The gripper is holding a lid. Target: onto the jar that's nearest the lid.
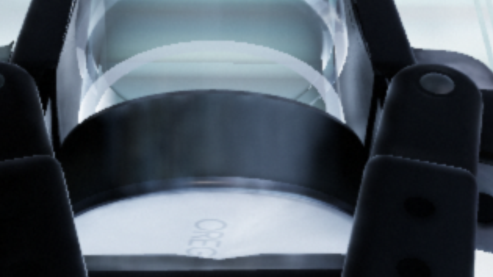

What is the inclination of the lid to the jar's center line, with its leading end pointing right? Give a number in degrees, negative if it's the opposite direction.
0.9
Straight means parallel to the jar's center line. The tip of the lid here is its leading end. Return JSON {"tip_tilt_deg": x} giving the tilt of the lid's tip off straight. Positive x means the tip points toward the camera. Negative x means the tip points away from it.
{"tip_tilt_deg": 8.8}
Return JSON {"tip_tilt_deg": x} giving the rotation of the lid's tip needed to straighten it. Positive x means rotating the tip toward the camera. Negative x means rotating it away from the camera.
{"tip_tilt_deg": -8.8}
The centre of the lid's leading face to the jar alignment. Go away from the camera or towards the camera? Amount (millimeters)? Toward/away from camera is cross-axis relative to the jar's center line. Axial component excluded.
3.4 mm towards
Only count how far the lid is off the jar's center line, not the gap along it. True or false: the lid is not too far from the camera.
False
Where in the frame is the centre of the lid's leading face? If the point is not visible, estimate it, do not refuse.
(213, 162)
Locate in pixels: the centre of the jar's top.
(211, 126)
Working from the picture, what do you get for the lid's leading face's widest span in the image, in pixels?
308
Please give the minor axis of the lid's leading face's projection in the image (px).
132
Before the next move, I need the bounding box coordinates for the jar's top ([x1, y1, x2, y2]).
[79, 39, 344, 197]
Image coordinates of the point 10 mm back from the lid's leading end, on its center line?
(212, 228)
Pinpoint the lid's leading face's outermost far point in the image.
(214, 220)
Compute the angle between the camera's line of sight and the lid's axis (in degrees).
65.0
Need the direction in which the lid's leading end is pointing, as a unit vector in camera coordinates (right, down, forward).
[-0.02, -0.83, 0.56]
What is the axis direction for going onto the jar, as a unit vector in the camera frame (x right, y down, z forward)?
[-0.04, -0.73, 0.68]
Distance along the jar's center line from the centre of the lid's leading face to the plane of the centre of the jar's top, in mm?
4.0 mm
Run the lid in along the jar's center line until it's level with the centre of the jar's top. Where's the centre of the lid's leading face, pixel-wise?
(213, 140)
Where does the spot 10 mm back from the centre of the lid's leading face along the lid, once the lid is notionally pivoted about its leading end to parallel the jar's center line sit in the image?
(214, 223)
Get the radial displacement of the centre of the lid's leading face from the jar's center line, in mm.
3.5
